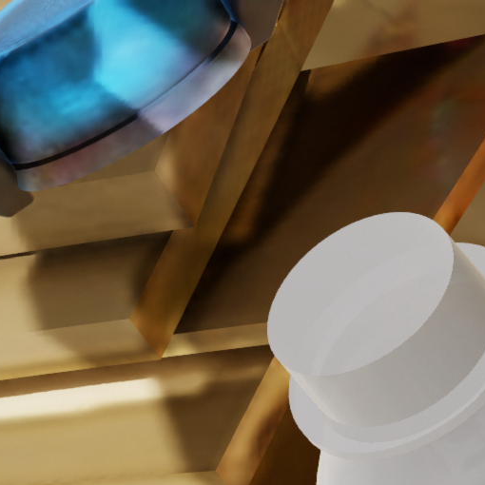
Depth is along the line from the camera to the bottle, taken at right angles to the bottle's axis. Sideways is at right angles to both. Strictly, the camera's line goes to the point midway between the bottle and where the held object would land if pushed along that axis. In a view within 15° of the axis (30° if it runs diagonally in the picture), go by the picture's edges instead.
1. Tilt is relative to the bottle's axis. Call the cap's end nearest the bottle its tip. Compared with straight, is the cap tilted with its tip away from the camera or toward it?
It's tilted with its tip toward the camera.
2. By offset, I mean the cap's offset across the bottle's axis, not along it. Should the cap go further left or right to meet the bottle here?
right
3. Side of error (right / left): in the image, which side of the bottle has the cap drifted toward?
Left
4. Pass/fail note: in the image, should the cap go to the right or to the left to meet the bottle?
To the right
